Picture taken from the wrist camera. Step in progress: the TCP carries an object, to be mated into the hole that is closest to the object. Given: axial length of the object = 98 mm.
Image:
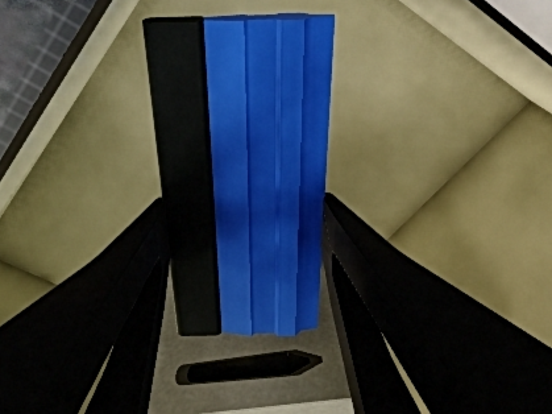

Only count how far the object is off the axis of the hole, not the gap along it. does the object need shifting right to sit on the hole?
no
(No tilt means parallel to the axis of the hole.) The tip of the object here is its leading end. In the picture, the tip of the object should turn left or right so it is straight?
right
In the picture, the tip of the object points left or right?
left
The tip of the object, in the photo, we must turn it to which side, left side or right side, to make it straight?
right
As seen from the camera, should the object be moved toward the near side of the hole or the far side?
far
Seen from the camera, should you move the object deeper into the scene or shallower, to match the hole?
Deeper
